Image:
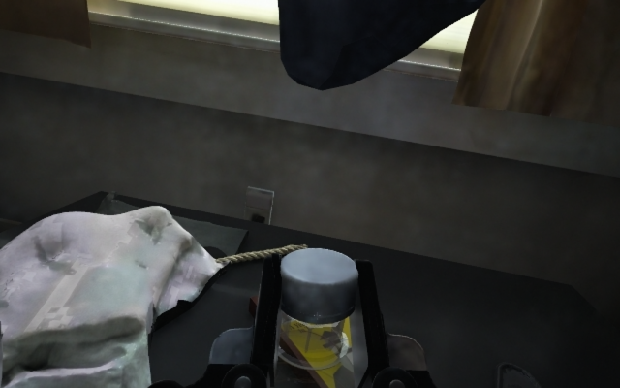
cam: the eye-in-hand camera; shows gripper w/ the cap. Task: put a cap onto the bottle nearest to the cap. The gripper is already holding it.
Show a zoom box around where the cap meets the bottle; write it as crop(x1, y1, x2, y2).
crop(250, 250, 380, 380)
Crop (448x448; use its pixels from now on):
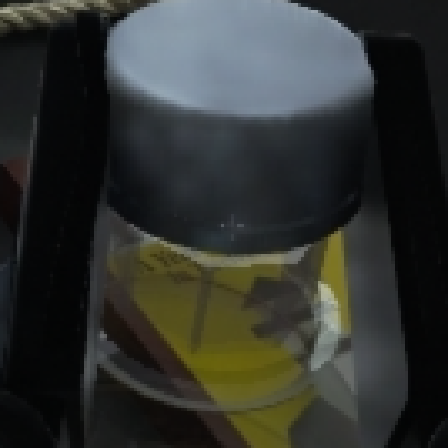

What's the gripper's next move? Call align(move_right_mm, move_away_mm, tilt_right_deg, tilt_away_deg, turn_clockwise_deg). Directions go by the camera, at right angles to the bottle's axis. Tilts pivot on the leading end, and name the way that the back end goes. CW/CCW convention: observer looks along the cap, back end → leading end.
align(-0.2, -1.5, 6, -1, 0)

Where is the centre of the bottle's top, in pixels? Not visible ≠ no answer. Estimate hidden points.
(222, 195)

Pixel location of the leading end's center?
(229, 170)

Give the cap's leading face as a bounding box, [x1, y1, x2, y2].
[92, 99, 366, 256]

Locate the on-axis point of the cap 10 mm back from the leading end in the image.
(235, 84)

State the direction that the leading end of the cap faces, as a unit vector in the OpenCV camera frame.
[-0.06, 0.96, 0.28]

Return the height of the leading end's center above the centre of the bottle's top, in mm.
2.1 mm

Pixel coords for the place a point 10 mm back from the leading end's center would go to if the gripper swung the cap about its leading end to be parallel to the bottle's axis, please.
(245, 87)

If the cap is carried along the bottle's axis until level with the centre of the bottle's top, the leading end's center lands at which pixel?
(226, 187)
